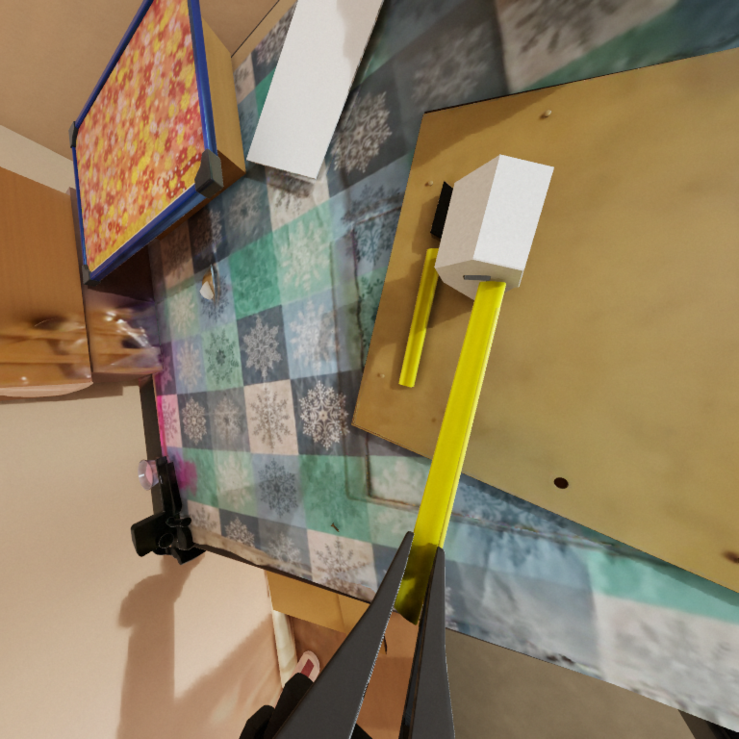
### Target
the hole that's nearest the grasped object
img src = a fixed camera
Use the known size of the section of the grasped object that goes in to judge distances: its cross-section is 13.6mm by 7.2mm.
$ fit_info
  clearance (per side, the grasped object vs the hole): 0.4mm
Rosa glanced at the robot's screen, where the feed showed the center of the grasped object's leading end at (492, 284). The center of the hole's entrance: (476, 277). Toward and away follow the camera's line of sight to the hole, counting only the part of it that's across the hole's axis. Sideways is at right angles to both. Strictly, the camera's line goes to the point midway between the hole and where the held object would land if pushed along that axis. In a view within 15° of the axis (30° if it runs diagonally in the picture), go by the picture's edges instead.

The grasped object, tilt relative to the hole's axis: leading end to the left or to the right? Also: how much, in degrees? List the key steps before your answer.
Leading end at (492, 284)
50 mm back along its center line: (469, 372)
If it were straight, that would be at (467, 372)
The difference has a component of 0.9 px to the right
At about 1.96 px/mm, that's 0.9 / 1.96 = 0.5 mm
Its back end leans asin(0.5 / 50) = 1° that way, so its leading end points to the left
=> 1° left

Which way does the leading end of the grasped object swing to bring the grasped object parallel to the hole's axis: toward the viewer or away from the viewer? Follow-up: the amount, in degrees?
10° toward

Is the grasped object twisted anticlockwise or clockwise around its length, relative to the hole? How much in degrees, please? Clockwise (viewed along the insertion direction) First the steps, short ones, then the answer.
Across its leading end, its midline runs from (479, 283) to (505, 284)
Matched to the hole, that would run from (479, 283) to (505, 284)
So it's rolled about 0°
=> 0°

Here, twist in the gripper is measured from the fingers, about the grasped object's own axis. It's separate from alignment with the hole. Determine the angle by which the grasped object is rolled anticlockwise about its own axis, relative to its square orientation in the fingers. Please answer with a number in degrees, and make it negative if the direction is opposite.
7
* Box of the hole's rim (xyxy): [462, 275, 490, 280]
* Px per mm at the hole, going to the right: 1.9
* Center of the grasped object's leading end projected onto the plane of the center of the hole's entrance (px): (493, 279)
